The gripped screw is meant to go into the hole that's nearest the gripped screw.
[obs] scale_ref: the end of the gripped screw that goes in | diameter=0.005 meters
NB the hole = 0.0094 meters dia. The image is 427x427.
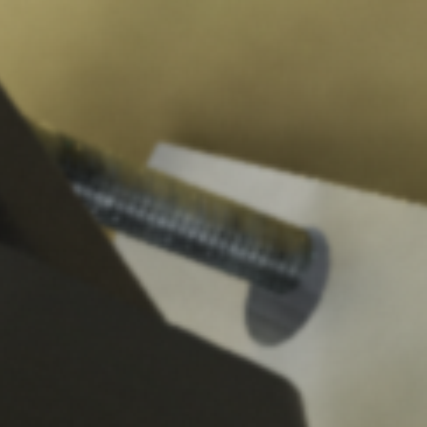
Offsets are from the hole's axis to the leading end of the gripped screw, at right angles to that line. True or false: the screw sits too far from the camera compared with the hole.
False
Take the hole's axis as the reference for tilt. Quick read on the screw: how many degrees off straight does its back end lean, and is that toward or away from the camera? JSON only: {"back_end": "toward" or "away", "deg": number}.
{"back_end": "toward", "deg": 5}
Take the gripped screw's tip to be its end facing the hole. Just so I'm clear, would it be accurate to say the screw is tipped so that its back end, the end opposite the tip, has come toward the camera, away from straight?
Yes
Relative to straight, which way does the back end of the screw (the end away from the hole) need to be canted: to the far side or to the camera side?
Far side
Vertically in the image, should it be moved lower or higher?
Lower
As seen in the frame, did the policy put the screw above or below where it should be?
Above
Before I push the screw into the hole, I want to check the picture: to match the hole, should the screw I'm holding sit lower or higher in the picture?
lower
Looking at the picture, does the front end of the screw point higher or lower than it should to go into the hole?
higher
